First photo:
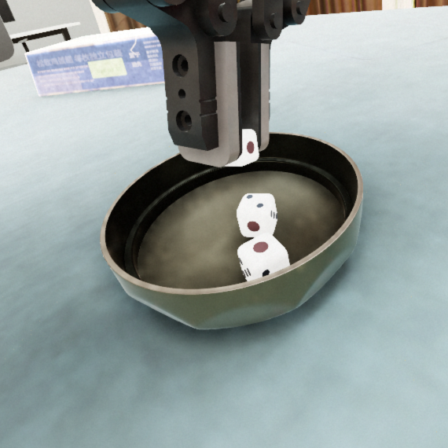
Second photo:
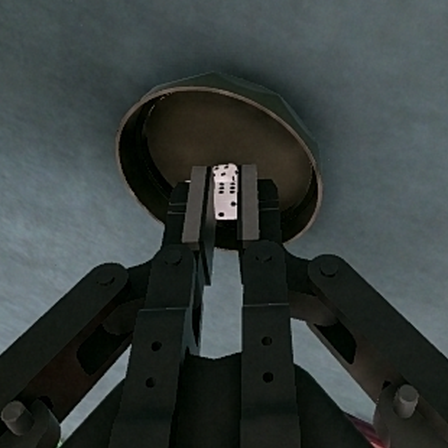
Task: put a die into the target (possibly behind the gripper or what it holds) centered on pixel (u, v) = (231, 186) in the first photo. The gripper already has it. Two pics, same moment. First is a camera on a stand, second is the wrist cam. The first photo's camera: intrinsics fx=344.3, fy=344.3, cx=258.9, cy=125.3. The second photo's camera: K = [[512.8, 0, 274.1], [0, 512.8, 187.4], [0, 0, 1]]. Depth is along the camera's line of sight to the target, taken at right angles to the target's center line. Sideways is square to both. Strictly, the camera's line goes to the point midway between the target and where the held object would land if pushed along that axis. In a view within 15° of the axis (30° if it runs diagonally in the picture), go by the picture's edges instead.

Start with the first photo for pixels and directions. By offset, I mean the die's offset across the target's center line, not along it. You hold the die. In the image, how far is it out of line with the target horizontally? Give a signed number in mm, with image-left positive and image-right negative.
-4.4 mm

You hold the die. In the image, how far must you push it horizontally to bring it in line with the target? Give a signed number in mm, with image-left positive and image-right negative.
+4.4 mm

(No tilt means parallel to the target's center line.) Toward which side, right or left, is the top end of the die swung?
right

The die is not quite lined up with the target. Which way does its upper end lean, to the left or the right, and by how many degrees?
To the right, 5°

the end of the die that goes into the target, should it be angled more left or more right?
right

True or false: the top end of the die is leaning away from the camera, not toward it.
True

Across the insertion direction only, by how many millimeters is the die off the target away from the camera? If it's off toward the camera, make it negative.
+4.8 mm

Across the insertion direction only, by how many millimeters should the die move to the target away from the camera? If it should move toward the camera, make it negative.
-4.8 mm

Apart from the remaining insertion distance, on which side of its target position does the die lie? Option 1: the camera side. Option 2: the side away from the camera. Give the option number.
2
